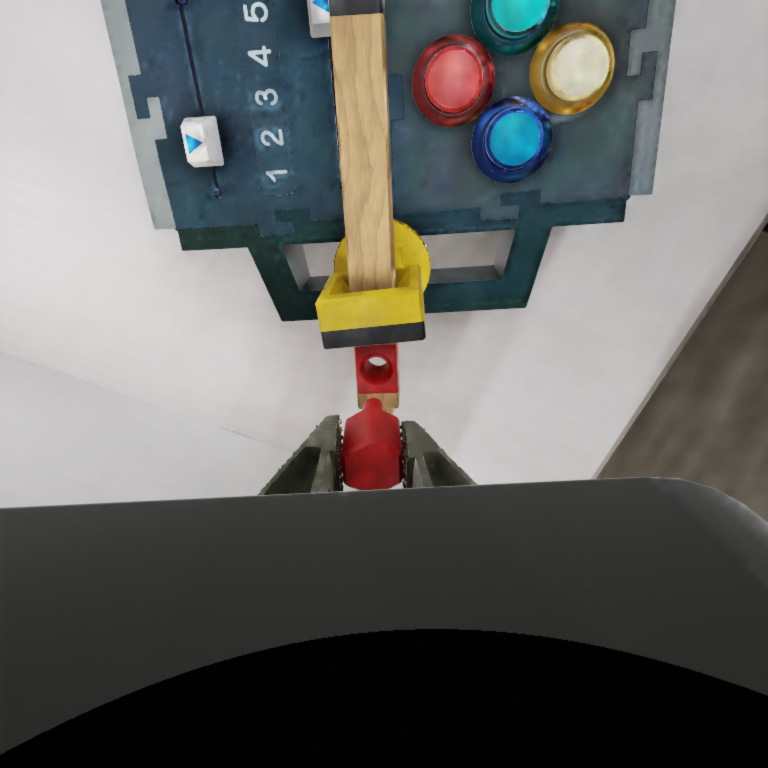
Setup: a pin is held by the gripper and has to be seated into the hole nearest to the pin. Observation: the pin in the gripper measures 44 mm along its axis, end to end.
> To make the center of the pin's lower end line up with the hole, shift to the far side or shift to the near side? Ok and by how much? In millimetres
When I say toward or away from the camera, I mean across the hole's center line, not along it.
Near side, 3 mm
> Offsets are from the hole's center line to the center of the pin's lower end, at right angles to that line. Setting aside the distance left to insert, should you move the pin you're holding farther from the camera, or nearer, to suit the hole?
Nearer
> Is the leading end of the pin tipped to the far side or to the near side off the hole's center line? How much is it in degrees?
Far side, 1°
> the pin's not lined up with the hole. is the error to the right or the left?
to the right
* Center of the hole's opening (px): (376, 369)
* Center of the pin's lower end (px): (373, 400)
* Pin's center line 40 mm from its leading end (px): (372, 462)
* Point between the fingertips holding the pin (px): (372, 433)
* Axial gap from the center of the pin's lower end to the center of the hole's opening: 20 mm
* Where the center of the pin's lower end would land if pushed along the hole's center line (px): (376, 377)
